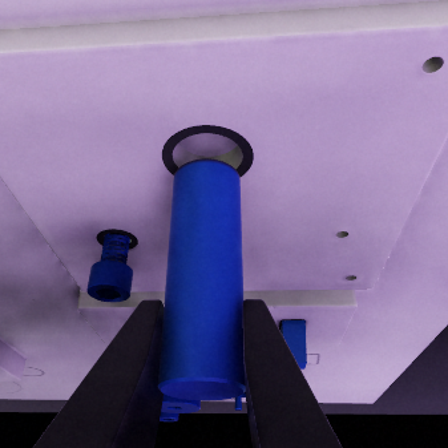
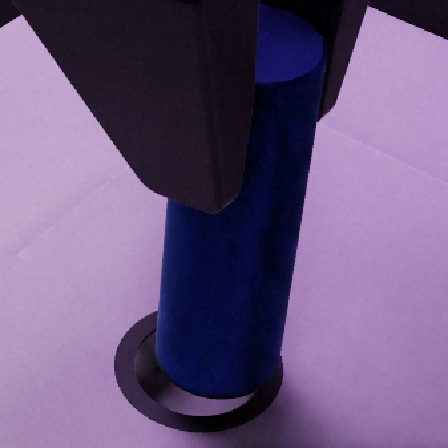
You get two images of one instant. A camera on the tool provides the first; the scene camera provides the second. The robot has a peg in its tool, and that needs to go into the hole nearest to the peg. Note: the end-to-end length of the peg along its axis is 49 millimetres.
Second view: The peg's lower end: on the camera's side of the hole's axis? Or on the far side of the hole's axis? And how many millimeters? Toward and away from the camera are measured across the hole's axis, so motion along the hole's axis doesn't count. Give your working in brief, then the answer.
The second view: leading end at (217, 353), hole at (199, 364)
The first view: leading end at (206, 178), hole at (207, 158)
Let g be the gap along the axis, d the offset away from the second view's camera, and s the offset to the right in the second view
s ≈ 2.2 mm
In the second view it looks 1.6 mm out along the axis: 0.67 g + 0.74 d - 0.01 s = 1.6
In the first view it looks 5.0 mm out along the axis: 0.75 g - 0.4 d + 0.53 s = 5.0
Solving: g = 4.2 mm, d = -1.6 mm
So: Camera's side, 1.6 mm

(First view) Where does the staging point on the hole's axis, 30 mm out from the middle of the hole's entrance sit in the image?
(204, 268)

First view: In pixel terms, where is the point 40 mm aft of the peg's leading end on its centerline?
(203, 341)

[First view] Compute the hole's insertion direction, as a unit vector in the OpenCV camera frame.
[0.03, -0.82, 0.57]

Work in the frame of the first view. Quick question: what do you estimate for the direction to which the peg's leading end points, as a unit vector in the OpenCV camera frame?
[0.02, -0.82, 0.57]

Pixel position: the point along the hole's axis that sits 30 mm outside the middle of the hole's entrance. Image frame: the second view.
(215, 192)

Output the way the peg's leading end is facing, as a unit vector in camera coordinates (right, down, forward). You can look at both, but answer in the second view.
[-0.11, 0.81, 0.58]

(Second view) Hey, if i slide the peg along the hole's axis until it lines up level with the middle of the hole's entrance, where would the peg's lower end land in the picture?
(215, 375)

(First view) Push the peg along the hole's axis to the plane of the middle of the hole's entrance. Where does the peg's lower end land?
(207, 165)
